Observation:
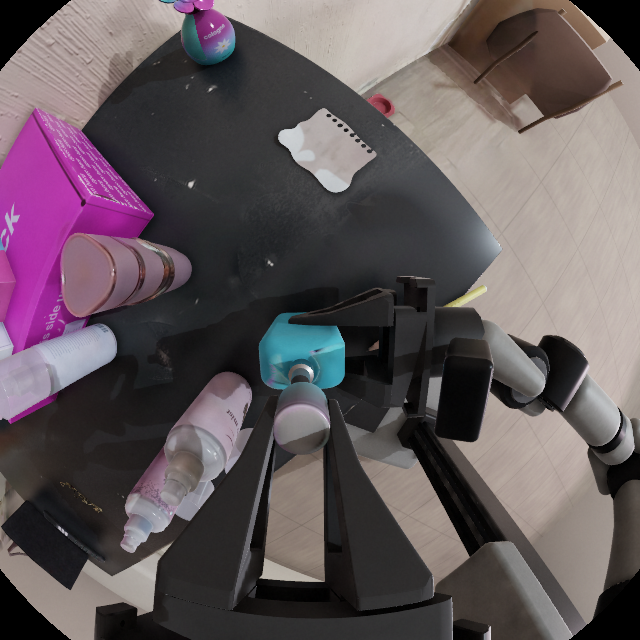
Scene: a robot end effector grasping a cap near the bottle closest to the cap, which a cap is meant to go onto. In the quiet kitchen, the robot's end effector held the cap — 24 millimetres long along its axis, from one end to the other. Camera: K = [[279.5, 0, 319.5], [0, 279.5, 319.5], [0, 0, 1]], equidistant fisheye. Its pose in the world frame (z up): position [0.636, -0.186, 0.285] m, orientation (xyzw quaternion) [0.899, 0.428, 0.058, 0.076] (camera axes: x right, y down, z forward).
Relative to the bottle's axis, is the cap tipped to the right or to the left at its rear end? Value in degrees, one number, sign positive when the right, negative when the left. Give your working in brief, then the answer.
Leading end at [302, 404]
20 mm back along its center line: [301, 426]
If it were straight, that would be at [301, 430]
The difference has a component of 0.5 px to the left
At about 2.75 px/mm, that's 0.5 / 2.75 = 0.2 mm
Its rear end leans asin(0.2 / 20) = 1° that way, so its leading end points to the right
Answer: -1

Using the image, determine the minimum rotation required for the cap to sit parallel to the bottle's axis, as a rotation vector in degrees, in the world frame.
[3, 4, 0]

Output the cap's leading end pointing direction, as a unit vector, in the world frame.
[0.07, -0.05, -1.00]

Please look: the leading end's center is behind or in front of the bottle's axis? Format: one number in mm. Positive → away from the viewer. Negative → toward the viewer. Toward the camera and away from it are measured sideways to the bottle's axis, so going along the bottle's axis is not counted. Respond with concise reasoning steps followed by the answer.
Leading end at [302, 404], bottle at [300, 384]
Gap along the axis ≈ 24.2 mm
Pushed straight on, it lands at [303, 382]
Its miss has a component of 1.5 px toward the viewer
Scale that way ≈ 1.78 px/mm
Offset = 1.5 / 1.78 = 0.8 mm
Answer: -0.8

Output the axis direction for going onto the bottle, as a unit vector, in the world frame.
[0.00, 0.00, -1.00]

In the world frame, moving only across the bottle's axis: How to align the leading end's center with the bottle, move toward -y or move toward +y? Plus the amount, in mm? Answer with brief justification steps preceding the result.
Move to the right ≈ -1.6 mm, along [0.68, 0.73, 0.00]
Move away from the viewer ≈ 0.8 mm, along [0.73, -0.68, 0.00]
y: -1.6 × 0.73 + 0.8 × -0.68 = -1.7 mm
Answer: 1.7 mm -y

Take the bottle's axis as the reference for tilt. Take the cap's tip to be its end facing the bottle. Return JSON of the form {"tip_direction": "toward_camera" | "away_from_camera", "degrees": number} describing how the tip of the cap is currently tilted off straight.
{"tip_direction": "away_from_camera", "degrees": 5}

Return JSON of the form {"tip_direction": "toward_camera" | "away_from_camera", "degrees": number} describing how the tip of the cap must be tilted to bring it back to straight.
{"tip_direction": "toward_camera", "degrees": 5}

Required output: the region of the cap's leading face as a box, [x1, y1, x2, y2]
[278, 382, 327, 426]

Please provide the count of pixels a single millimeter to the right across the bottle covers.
2.0

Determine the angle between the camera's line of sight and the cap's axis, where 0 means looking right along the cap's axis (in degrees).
23

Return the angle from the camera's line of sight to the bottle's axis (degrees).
24

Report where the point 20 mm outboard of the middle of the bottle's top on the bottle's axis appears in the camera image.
[299, 402]

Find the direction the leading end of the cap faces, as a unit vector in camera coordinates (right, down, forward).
[-0.04, -0.10, 0.99]

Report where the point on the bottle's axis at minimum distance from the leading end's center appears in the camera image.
[298, 406]
